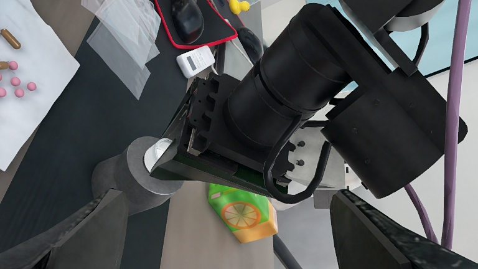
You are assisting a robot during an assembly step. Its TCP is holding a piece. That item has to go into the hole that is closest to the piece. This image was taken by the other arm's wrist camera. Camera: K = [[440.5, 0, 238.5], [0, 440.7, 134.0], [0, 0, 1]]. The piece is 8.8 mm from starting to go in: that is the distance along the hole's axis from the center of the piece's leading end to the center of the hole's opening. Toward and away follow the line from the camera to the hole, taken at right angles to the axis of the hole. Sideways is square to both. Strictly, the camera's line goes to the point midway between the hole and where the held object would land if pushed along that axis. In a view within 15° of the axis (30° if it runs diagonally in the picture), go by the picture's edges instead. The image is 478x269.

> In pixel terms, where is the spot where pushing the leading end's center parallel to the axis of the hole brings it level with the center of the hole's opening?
(153,167)
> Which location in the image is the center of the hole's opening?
(157,164)
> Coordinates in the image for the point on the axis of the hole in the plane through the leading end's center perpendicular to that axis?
(162,160)
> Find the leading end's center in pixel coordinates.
(157,162)
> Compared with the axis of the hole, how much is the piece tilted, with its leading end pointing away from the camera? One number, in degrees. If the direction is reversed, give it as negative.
4
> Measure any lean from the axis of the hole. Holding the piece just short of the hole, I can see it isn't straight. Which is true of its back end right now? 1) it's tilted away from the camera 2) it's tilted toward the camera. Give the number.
2
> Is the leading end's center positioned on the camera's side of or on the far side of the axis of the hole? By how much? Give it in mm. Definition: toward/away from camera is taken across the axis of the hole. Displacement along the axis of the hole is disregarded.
camera's side, 6.4 mm
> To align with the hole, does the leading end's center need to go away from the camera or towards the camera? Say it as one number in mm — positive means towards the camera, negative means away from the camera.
-6.4
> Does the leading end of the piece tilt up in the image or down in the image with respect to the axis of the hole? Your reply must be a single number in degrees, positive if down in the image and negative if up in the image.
-5
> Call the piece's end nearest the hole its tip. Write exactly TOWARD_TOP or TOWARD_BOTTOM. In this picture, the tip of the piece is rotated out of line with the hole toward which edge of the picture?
TOWARD_TOP
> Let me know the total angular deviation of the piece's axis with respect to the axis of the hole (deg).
6°
